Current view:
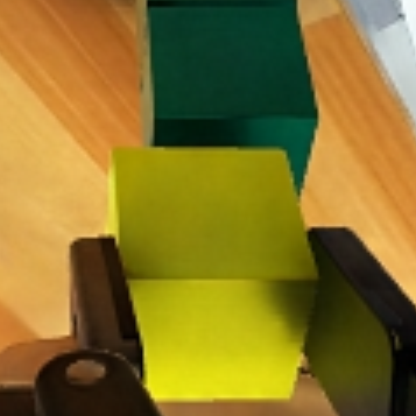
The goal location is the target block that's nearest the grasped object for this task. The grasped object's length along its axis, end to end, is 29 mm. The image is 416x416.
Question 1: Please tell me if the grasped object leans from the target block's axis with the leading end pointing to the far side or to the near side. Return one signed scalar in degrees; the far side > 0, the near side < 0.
9
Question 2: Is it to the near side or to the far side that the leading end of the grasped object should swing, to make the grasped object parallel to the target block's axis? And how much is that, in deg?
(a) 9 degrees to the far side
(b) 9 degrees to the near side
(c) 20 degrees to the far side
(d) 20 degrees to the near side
b
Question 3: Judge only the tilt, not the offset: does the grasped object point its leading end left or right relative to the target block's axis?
left
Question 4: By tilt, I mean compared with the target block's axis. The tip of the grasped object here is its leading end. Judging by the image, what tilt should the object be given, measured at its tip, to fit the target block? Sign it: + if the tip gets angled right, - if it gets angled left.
3°
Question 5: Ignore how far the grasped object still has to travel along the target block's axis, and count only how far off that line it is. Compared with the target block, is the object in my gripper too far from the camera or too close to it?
It's too close to the camera.
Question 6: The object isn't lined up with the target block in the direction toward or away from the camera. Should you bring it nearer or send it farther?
Farther
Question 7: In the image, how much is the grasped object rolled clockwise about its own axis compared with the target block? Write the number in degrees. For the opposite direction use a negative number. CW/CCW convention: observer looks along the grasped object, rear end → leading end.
2
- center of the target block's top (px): [228, 170]
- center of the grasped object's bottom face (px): [190, 209]
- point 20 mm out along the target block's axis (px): [240, 262]
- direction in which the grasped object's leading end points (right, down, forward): [-0.03, -0.60, 0.80]
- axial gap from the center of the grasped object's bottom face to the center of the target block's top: 11 mm
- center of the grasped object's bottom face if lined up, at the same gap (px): [234, 218]
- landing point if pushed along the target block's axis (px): [186, 161]
